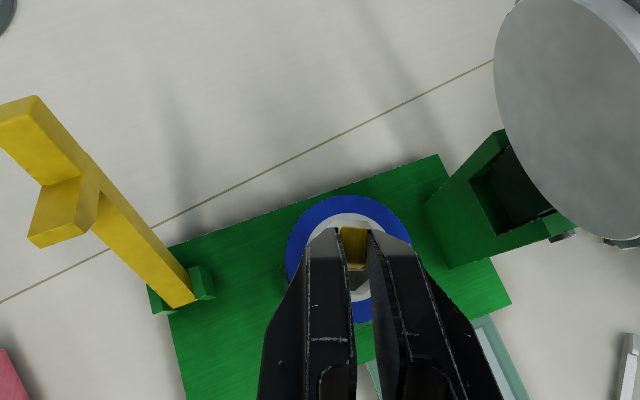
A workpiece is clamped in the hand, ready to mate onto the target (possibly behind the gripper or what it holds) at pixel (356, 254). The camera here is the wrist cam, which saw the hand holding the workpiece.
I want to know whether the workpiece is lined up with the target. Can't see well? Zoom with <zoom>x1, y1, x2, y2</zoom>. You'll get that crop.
<zoom>290, 210, 390, 310</zoom>
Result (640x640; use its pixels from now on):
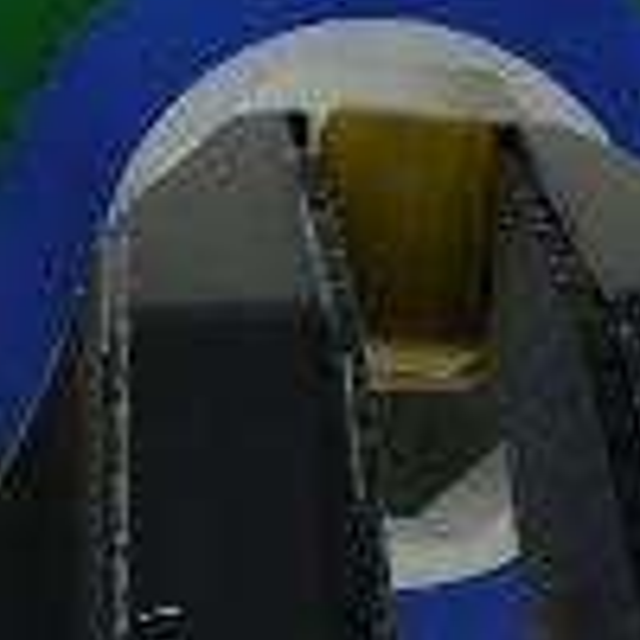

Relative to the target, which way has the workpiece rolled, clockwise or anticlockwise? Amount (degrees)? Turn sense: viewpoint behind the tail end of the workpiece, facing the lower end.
clockwise, 6 degrees

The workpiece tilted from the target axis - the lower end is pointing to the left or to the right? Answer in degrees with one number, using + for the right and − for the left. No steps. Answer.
0

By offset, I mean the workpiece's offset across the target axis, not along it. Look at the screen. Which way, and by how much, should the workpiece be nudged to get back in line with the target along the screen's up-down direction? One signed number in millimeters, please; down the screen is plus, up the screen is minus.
-3.2 mm

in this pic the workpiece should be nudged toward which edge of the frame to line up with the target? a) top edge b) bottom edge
a

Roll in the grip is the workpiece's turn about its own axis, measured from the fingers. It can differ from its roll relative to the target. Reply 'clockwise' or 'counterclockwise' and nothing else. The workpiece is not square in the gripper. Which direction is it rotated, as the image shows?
clockwise

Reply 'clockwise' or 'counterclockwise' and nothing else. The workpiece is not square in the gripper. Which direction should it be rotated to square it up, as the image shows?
counterclockwise

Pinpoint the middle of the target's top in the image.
x=428, y=286

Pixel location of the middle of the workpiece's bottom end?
x=392, y=255

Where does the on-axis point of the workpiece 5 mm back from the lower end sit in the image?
x=400, y=236

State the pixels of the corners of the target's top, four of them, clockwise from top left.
x=359, y=195, x=492, y=195, x=498, y=379, x=363, y=379

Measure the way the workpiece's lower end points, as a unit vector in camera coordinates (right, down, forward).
[0.01, 0.30, 0.95]

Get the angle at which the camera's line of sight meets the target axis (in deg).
10 degrees

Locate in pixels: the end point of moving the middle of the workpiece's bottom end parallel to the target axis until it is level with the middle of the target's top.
x=352, y=339
